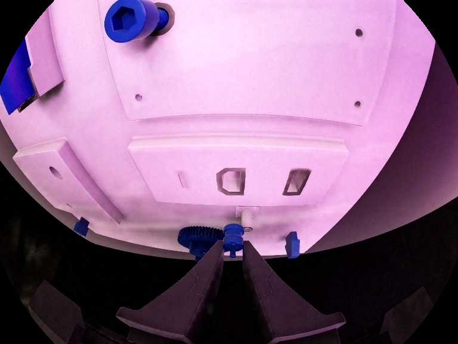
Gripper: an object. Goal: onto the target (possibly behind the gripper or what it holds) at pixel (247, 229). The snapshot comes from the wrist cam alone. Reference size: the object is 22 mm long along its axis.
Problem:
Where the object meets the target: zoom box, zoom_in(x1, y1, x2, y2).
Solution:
zoom_in(180, 200, 280, 300)
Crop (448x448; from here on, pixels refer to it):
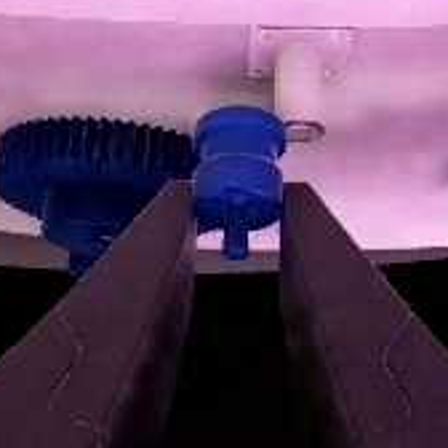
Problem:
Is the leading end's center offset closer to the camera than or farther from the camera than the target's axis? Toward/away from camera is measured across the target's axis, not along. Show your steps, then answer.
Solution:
Leading end at (240, 130), target at (299, 133)
Gap along the axis ≈ 2.1 mm
Pushed straight on, it lands at (240, 117)
Its miss has a component of 15.1 px closer to the camera
Scale that way ≈ 2.5 px/mm
Offset = 15.1 / 2.5 = 6.0 mm
=> Closer
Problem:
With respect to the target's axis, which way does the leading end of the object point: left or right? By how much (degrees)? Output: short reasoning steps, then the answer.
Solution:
Leading end at (240, 130)
20 mm back along its center line: (235, 242)
If it were straight, that would be at (235, 252)
The difference has a component of 0.4 px right
At about 7.01 px/mm, that's 0.4 / 7.01 = 0.1 mm
Its back end leans asin(0.1 / 20) = 0° that way
=> 0 degrees
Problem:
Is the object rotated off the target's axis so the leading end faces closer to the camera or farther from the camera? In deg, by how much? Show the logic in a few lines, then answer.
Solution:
If it were straight, the object would be seen about 66° from end-on
It's seen about 54° from end-on
Its back end leans 66 - 54 = 12° closer to the camera, so its leading end points farther from the camera
=> 12 degrees farther
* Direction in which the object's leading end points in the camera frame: [0.05, -0.57, 0.82]
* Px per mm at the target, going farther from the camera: 2.4
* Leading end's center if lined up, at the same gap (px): (299, 145)
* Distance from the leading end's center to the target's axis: 11.3 mm
